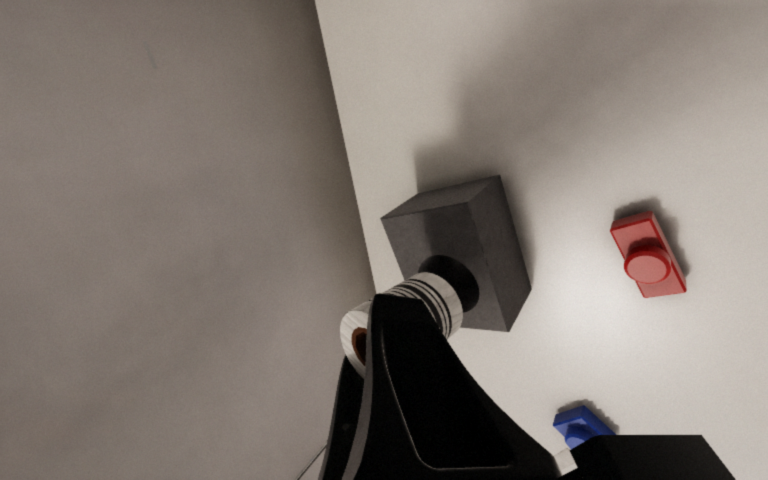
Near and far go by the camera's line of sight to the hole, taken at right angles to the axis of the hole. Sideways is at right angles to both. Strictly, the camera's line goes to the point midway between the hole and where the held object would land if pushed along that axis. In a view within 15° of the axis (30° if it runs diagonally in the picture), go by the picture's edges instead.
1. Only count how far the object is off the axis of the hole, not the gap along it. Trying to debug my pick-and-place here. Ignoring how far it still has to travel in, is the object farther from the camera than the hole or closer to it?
Closer
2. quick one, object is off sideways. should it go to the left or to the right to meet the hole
to the left
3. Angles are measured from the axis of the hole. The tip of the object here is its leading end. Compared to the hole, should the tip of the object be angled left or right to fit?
Left.
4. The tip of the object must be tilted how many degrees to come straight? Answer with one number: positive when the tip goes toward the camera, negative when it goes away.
+5°
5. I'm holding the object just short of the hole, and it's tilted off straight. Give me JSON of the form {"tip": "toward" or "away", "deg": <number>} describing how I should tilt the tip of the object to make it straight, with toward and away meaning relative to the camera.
{"tip": "toward", "deg": 5}
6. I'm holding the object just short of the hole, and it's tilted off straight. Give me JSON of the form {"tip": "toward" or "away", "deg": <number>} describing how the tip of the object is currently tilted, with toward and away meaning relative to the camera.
{"tip": "away", "deg": 5}
